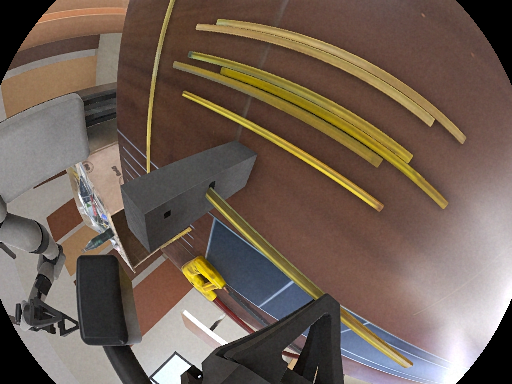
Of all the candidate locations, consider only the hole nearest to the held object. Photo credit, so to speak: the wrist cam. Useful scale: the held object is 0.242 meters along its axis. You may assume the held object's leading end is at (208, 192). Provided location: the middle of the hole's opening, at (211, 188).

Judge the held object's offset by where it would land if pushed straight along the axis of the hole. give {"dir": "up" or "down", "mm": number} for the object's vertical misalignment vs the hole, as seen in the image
{"dir": "down", "mm": 4}

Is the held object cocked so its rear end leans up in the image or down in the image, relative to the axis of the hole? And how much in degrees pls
7 degrees down

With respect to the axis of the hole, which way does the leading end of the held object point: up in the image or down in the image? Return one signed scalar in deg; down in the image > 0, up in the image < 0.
-7

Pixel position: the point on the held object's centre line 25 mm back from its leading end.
(230, 214)

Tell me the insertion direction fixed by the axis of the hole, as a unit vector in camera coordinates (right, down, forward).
[-0.80, -0.55, 0.24]

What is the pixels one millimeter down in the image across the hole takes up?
1.3

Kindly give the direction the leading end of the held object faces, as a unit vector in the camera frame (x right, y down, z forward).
[-0.72, -0.64, 0.27]

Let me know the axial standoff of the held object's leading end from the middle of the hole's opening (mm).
1

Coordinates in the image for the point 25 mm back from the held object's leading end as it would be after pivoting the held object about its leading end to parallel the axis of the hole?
(233, 211)

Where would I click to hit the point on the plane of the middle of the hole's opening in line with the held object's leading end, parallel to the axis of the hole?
(207, 191)
